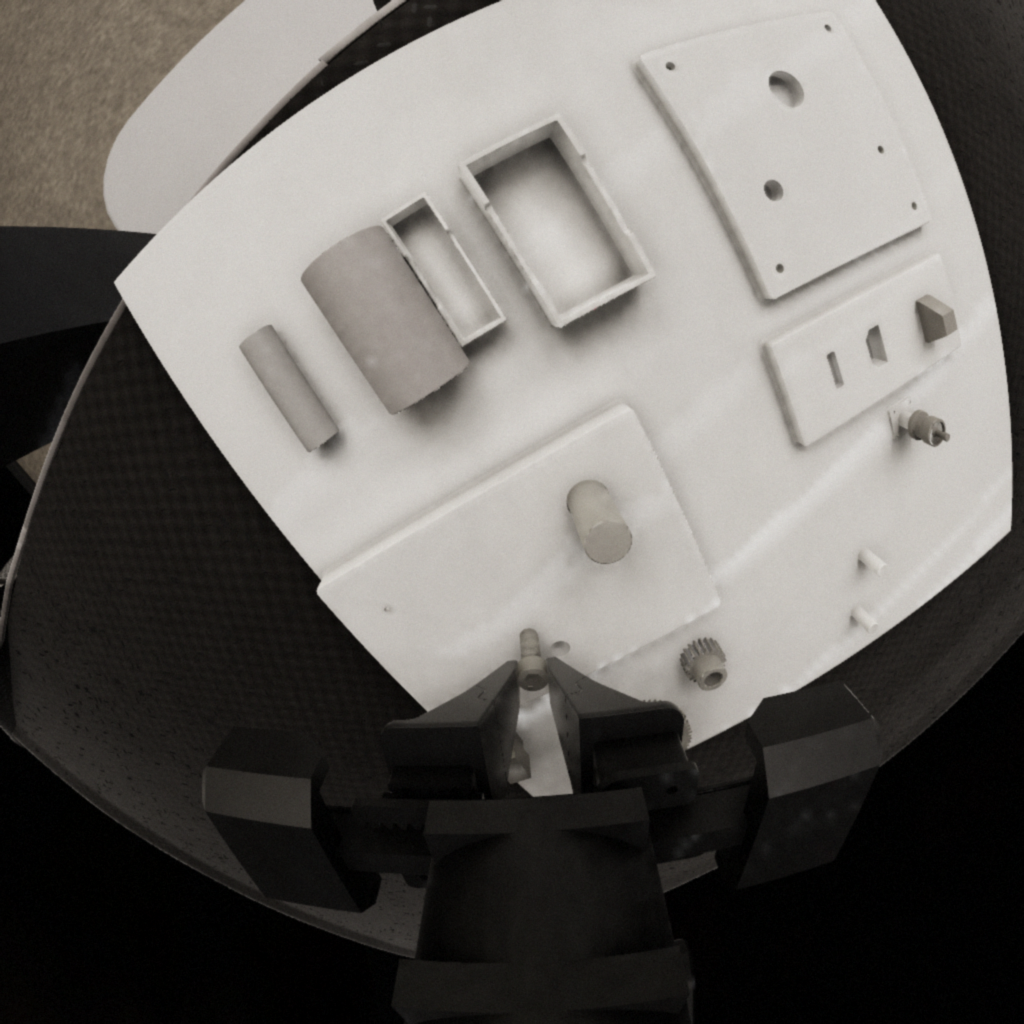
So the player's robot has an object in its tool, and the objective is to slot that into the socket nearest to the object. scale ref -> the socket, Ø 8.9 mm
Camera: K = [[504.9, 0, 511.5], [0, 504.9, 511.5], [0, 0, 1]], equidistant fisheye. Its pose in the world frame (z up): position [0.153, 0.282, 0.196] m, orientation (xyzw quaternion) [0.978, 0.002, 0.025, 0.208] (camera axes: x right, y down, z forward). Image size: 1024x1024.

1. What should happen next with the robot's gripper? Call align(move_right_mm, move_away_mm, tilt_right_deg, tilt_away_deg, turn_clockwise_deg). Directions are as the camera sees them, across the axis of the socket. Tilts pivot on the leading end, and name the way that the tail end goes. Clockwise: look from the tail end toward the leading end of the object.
align(12.7, 12.0, 1, -1, 0)
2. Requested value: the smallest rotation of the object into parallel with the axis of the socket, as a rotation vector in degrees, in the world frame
[-1, 1, 0]
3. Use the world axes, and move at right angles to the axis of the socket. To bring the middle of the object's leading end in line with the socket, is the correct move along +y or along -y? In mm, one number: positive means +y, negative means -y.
-9.6
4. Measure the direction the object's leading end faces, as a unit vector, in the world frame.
[0.01, 0.02, -1.00]
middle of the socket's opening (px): (560, 649)
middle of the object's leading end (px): (528, 635)
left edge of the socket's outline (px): (550, 650)
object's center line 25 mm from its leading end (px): (532, 674)
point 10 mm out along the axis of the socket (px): (562, 663)
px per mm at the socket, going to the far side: 1.7
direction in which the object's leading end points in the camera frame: [-0.04, -0.42, 0.91]
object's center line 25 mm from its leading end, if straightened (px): (533, 673)
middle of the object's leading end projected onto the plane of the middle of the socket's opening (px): (528, 633)
